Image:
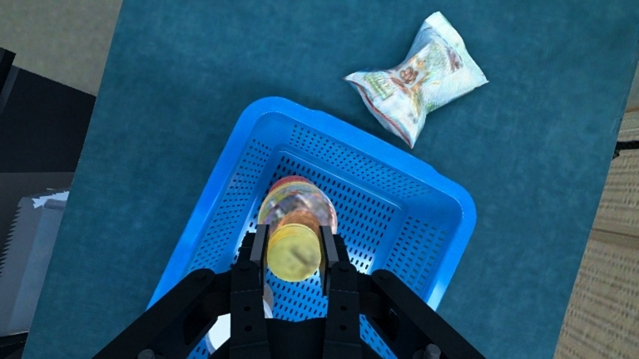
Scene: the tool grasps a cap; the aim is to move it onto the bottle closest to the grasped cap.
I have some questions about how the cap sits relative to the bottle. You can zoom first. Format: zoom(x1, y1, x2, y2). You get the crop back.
zoom(220, 190, 320, 290)
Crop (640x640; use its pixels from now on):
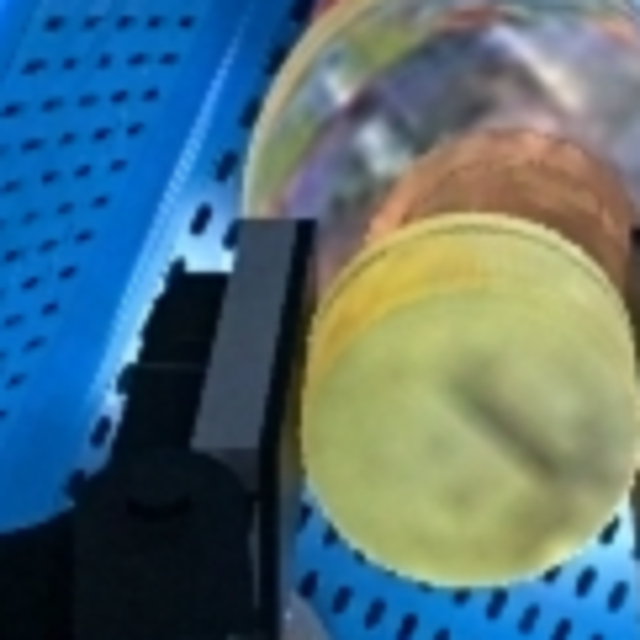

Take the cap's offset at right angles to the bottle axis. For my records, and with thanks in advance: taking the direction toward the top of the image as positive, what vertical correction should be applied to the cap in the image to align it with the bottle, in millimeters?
+1.7 mm

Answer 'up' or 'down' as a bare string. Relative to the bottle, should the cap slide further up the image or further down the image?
up

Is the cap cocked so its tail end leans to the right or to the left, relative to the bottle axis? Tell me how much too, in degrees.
0°

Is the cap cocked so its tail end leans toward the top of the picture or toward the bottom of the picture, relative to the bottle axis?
Down

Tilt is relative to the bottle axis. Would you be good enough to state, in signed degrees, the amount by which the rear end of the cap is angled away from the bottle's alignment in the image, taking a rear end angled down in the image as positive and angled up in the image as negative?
+14°

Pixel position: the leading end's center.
[471, 364]

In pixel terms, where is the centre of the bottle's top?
[511, 301]

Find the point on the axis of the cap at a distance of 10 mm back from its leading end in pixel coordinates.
[471, 419]

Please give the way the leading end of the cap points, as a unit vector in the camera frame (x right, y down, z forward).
[-0.08, -0.26, 0.96]

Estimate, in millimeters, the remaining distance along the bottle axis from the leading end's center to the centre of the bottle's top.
Hard to tell when looking along the axis: probably 15 to 37 mm. A side view would help.

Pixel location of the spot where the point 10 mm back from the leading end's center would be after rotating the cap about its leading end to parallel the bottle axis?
[471, 393]

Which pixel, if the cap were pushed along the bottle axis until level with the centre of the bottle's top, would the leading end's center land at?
[470, 319]
